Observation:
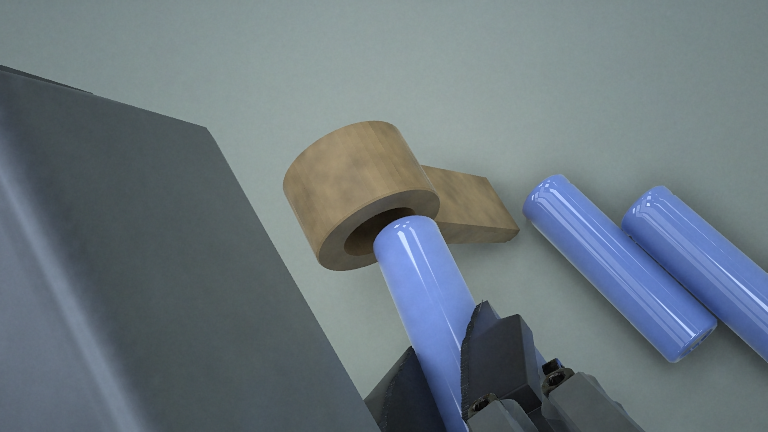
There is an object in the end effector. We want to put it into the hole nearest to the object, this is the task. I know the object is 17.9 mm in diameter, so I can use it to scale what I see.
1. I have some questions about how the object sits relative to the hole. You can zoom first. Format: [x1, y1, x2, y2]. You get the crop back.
[250, 90, 560, 400]
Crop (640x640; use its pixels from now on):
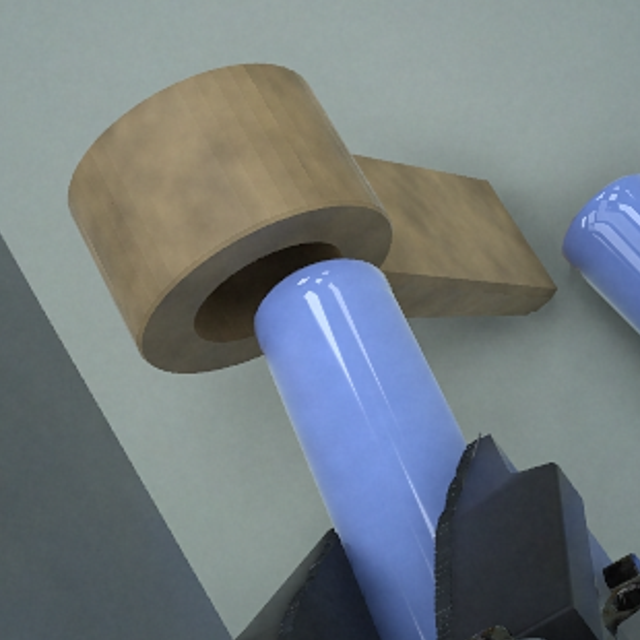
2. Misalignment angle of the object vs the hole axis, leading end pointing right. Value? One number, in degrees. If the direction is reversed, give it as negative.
4
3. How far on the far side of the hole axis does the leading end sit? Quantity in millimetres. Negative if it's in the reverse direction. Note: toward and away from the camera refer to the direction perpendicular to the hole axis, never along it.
-2.7
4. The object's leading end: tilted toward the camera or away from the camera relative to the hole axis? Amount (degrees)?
Away, 14 degrees
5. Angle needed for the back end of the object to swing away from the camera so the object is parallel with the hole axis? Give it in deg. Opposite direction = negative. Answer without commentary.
14
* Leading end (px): (318, 303)
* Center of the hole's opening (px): (269, 293)
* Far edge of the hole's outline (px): (285, 321)
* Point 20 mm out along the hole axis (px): (340, 422)
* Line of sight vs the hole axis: 66 degrees
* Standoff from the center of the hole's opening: 5.7 mm
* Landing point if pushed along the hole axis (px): (298, 267)
